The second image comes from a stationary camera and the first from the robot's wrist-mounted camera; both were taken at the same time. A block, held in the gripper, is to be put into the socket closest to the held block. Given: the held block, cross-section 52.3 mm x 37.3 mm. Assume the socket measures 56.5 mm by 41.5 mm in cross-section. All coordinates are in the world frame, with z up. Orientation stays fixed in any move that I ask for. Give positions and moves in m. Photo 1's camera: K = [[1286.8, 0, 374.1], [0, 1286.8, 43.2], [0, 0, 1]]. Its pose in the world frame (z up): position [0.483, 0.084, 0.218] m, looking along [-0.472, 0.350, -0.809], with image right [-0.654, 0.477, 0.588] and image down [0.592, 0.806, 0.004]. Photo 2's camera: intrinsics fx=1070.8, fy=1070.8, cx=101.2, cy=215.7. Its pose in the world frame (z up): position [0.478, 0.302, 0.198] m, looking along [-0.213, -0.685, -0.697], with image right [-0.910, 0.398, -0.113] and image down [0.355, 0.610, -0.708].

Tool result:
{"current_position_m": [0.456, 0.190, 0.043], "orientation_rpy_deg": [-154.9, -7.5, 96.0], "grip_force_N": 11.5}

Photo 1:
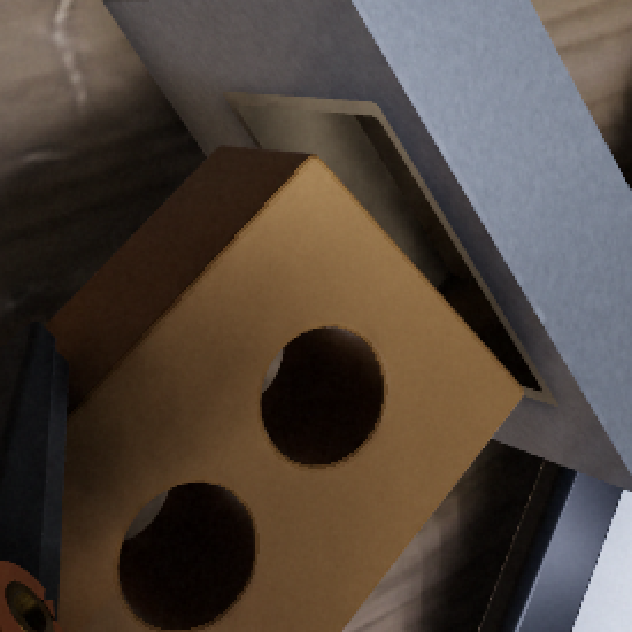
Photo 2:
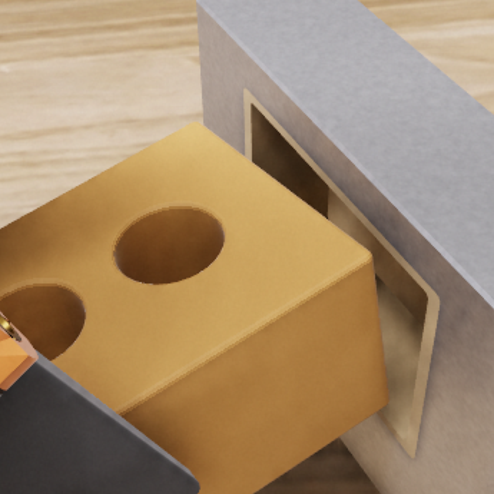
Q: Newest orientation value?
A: [-154.9, -7.5, 96.0]

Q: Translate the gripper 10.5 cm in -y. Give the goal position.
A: [0.456, 0.085, 0.043]

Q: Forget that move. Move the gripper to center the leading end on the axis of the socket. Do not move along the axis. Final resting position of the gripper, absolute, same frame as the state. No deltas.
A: [0.456, 0.193, 0.038]
